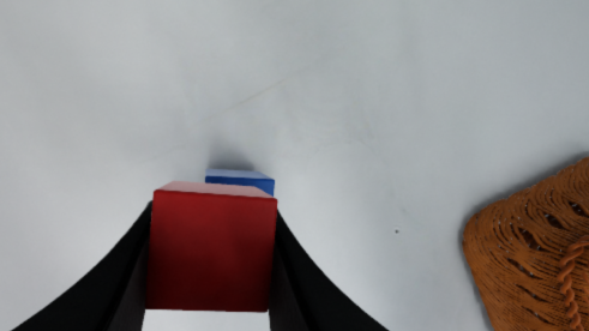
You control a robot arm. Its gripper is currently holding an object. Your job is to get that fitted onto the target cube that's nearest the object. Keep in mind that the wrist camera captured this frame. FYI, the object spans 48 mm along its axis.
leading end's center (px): (211, 223)
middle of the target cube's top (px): (238, 212)
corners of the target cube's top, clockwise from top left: (205, 175), (275, 179), (270, 246), (201, 245)
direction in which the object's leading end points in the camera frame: [-0.09, -0.04, 0.99]
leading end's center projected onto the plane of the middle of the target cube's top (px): (210, 209)
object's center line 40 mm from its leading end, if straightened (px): (213, 253)

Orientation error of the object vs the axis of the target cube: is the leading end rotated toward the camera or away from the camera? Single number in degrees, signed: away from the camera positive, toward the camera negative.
4

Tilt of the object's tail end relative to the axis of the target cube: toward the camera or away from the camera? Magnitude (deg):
toward, 4°

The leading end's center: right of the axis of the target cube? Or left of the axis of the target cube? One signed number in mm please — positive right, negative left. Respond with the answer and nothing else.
-18.1

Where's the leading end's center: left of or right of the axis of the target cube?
left

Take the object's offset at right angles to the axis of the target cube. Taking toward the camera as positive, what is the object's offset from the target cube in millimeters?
6.8 mm

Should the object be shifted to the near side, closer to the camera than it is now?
No
